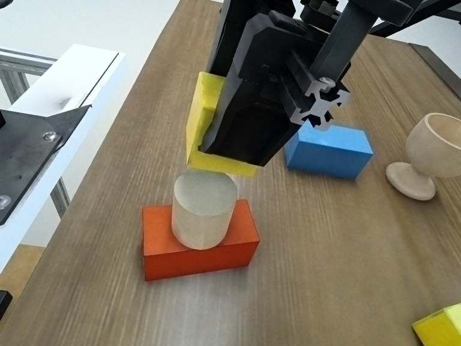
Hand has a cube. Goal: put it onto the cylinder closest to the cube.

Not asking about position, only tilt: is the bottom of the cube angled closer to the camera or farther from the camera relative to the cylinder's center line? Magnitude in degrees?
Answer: Closer, 6°

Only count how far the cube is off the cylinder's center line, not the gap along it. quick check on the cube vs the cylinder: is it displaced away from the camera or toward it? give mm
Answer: away from the camera, 11.5 mm

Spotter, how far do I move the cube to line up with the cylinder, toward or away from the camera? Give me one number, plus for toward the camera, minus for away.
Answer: +11.5 mm

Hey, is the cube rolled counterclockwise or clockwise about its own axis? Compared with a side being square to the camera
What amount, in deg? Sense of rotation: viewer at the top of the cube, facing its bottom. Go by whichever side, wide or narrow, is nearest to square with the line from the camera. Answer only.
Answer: Counterclockwise, 17°

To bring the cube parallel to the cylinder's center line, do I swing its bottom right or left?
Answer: Right

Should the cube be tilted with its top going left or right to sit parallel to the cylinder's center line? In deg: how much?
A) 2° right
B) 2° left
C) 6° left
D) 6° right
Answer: C
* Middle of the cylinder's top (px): (206, 189)
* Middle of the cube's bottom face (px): (217, 151)
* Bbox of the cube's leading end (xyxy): [185, 127, 253, 177]
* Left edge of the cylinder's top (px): (174, 183)
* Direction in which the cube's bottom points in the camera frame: [-0.29, 0.72, 0.63]
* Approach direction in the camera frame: [-0.18, 0.67, 0.72]
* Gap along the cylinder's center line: 14.3 mm
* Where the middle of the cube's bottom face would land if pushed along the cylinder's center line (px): (213, 172)
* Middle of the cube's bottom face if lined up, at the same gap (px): (210, 168)
